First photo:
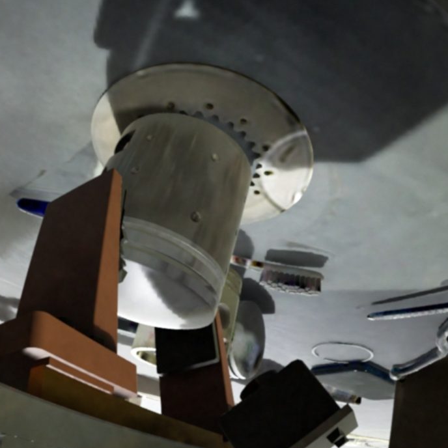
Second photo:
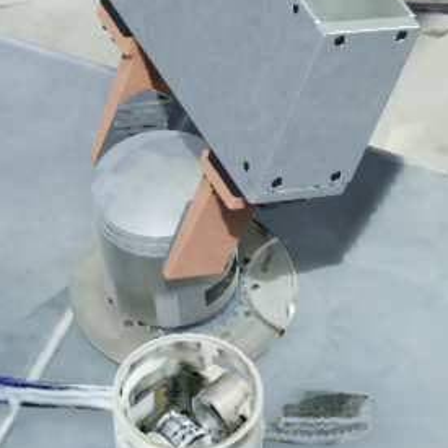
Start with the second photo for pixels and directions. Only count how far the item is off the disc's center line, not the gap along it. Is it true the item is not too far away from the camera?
No

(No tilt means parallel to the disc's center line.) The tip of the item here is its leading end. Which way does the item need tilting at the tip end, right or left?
Left

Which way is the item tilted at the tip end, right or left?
Right

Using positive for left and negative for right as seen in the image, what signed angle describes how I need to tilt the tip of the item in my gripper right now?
3°

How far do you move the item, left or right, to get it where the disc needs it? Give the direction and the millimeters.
4.8 mm right

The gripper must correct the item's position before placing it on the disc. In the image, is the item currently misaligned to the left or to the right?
To the left
